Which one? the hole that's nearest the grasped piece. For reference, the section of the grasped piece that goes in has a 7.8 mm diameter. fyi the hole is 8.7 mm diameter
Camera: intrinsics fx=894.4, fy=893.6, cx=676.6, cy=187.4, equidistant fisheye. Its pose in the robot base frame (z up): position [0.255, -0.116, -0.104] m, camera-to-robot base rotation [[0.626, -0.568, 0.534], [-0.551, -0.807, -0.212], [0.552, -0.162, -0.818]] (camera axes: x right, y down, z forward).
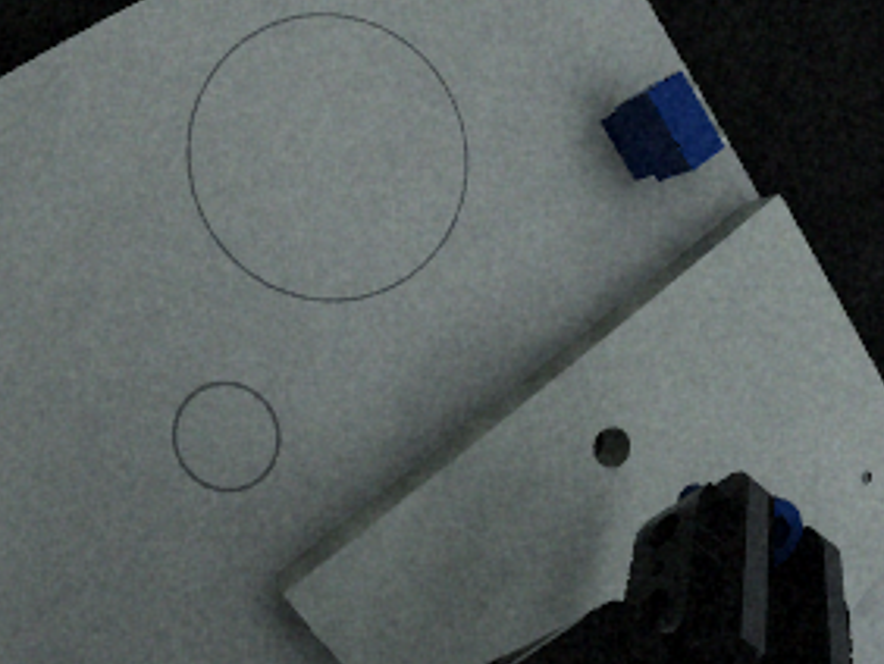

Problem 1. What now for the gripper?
Tilt the grasped piece's rear end 5.3° up in the image, pivoting on its leading end. Shift the grasped piece 7.9 mm up in the image and 5.9 mm closer to the camera. Then slide it straight in.
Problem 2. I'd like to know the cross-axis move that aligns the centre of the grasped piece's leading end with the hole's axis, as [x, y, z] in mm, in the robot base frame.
[3.0, 9.3, 0.0]
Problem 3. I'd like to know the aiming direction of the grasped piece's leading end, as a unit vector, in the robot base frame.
[0.09, 0.04, -1.00]
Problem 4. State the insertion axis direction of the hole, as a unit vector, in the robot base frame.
[0.00, 0.00, -1.00]
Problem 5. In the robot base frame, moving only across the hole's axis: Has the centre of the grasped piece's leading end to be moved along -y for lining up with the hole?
no
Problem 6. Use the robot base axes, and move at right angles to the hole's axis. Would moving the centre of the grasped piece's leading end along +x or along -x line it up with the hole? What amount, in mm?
+x, 3.0 mm
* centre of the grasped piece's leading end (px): (692, 501)
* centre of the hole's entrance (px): (612, 447)
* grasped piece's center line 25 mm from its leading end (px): (769, 531)
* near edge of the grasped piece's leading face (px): (676, 498)
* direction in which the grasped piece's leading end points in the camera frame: [-0.52, 0.08, 0.85]
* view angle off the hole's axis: 29.8°
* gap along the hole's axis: 24.8 mm
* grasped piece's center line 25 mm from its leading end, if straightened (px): (774, 519)
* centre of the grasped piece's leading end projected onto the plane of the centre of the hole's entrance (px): (628, 487)
